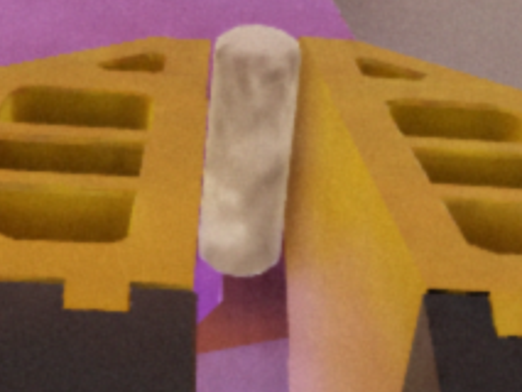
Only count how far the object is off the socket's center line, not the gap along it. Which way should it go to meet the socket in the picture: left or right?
Left

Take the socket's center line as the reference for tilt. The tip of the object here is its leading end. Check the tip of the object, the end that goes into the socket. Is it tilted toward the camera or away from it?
Toward the camera

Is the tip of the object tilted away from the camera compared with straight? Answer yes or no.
no

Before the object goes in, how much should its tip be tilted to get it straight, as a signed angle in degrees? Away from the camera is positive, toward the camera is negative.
+12°
